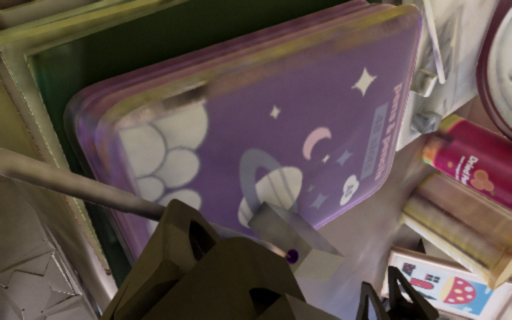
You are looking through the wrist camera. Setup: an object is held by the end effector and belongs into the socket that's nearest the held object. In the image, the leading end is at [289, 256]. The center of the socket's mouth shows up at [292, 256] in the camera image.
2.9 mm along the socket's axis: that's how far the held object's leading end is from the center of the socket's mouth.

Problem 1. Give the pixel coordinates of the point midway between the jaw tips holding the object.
[179, 214]
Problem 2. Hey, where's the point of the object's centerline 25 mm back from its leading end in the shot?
[265, 248]
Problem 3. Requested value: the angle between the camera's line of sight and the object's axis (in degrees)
34
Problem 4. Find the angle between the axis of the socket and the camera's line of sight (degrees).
33
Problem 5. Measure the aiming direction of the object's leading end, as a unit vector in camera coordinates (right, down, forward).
[0.61, 0.36, 0.71]
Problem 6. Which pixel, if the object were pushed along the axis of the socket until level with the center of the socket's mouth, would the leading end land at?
[292, 257]
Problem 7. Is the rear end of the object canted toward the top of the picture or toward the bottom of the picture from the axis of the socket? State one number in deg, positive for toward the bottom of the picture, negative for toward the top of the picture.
-3
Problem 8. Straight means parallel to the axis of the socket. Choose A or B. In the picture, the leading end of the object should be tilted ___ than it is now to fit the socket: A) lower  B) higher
B
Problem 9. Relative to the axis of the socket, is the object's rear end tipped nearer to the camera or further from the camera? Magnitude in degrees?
1 degree further
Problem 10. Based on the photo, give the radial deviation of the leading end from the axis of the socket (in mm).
0.4
